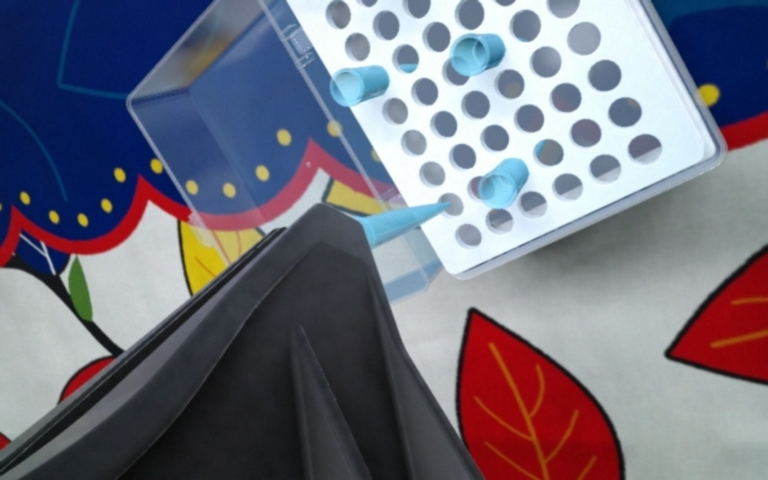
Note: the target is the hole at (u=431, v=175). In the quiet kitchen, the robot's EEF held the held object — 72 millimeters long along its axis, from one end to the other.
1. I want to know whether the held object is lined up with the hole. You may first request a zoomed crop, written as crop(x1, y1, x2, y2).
crop(390, 140, 510, 260)
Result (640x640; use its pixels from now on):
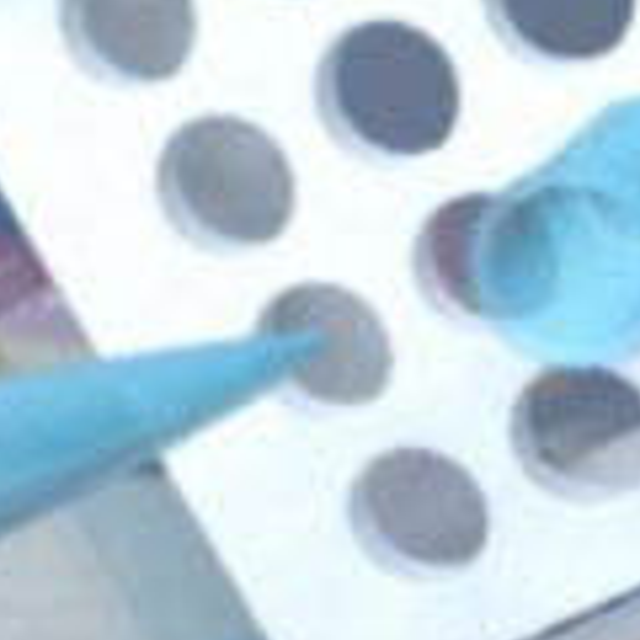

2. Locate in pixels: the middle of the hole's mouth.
[223, 189]

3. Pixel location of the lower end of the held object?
[311, 345]

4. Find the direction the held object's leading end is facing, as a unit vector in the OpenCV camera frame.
[0.45, -0.18, 0.87]

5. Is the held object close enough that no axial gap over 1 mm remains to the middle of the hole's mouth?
no

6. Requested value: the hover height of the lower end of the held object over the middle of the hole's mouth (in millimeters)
6.3

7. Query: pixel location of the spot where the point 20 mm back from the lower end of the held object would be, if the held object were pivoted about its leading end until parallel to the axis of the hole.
[185, 461]

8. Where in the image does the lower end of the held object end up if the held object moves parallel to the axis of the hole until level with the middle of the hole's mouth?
[346, 313]

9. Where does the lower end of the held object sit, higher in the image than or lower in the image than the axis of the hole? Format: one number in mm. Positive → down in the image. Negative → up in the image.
6.1

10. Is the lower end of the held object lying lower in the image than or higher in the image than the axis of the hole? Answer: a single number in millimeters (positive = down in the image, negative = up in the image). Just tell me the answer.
6.1

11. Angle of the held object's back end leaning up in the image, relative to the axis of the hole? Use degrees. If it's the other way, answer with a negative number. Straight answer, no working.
8

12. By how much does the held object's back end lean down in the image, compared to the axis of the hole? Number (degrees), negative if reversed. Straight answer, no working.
-8

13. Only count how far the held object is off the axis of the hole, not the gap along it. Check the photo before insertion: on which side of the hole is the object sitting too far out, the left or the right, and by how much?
The right, 7.2 mm

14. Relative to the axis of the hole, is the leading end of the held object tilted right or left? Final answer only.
right

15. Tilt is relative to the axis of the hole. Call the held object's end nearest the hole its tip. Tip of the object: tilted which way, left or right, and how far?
4° to the right
